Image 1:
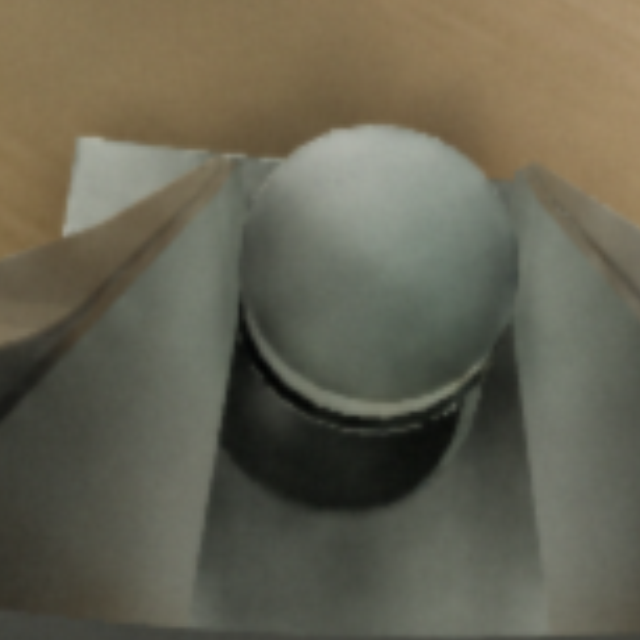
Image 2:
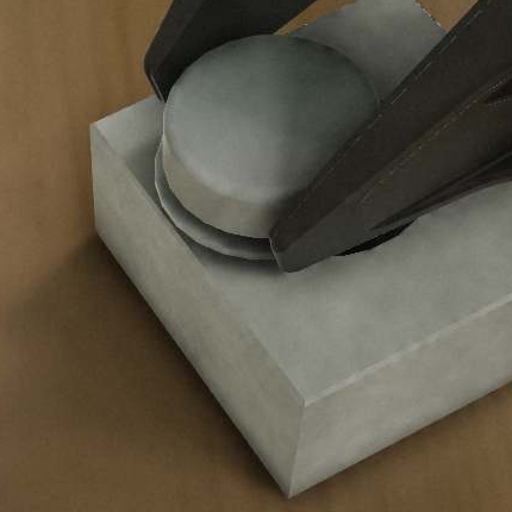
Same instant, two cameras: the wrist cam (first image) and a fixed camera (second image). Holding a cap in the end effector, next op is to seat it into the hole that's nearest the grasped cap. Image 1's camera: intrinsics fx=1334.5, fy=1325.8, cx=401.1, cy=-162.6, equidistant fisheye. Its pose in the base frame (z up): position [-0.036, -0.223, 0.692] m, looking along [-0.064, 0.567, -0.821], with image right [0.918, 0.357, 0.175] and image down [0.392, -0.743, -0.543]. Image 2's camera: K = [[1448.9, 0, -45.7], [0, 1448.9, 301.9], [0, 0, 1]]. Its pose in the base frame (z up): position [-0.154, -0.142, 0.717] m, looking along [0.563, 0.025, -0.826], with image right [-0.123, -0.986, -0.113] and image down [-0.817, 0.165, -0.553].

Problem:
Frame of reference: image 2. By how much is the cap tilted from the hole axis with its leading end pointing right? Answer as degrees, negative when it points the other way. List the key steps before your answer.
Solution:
Leading end at (263, 170)
10 mm back along its center line: (269, 128)
If it were straight, that would be at (268, 124)
The difference has a component of 1.7 px right
At about 7.51 px/mm, that's 1.7 / 7.51 = 0.2 mm
Its upper end leans asin(0.2 / 10) = 1° that way, so its leading end points left
Final answer: -1

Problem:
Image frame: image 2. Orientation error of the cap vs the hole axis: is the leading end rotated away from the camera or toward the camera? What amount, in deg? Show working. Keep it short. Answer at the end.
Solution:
Leading end at (263, 170)
10 mm back along its center line: (269, 128)
If it were straight, that would be at (268, 124)
The difference has a component of 3.3 px toward the camera
At about 5.65 px/mm, that's 3.3 / 5.65 = 0.6 mm
Its upper end leans asin(0.6 / 10) = 3° that way, so its leading end points away from the camera
Final answer: 3 degrees away

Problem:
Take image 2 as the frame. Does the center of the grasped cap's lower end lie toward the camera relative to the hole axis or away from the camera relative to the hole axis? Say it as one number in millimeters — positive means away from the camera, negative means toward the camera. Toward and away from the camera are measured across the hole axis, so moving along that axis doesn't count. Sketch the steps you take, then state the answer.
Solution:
Image 2: leading end at (263, 170), hole at (320, 169)
Image 1: leading end at (370, 294), hole at (341, 368)
Let g be the gap along the axis, d the offset away from image 2's camera, and s the offset to the right in image 2
s ≈ -7.8 mm
In image 2 it looks -1.2 mm out along the axis: 0.63 g + 0.78 d + 0.02 s = -1.2
In image 1 it looks -2.3 mm across the axis (right is positive): 0.99 d - 0.11 s = -2.3
Solving: g = 2.3 mm, d = -3.2 mm
Final answer: -3.2
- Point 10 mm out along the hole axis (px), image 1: (354, 350)
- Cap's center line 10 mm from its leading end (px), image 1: (379, 269)
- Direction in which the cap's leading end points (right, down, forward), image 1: [-0.12, 0.57, 0.82]
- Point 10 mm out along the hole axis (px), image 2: (327, 123)
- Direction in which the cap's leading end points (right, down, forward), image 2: [0.10, 0.50, 0.86]
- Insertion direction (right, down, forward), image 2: [0.11, 0.55, 0.83]
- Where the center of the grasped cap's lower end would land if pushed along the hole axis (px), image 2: (262, 180)
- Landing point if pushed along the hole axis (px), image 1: (367, 298)
